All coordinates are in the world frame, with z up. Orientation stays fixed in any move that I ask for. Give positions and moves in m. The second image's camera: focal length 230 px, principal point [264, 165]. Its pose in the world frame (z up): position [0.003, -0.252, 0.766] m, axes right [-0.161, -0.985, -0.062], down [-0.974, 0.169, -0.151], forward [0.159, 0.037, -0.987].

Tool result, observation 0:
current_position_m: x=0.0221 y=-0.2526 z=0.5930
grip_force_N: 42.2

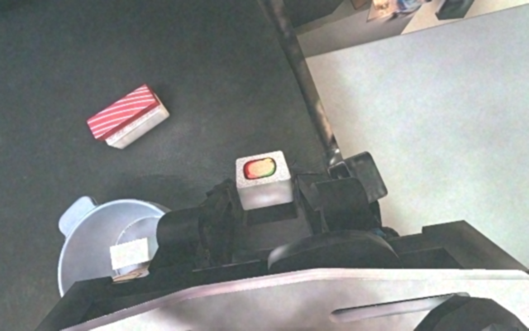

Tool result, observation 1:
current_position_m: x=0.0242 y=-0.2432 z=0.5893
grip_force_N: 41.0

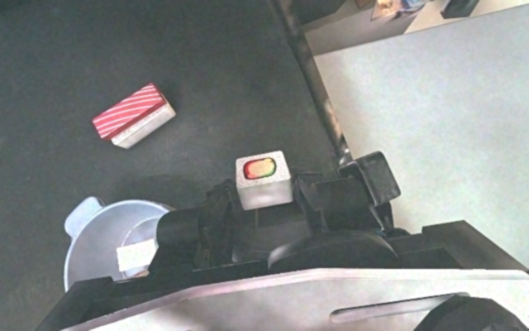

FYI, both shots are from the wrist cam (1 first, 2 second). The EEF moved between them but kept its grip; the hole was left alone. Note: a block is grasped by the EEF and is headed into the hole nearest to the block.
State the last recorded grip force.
41.0 N
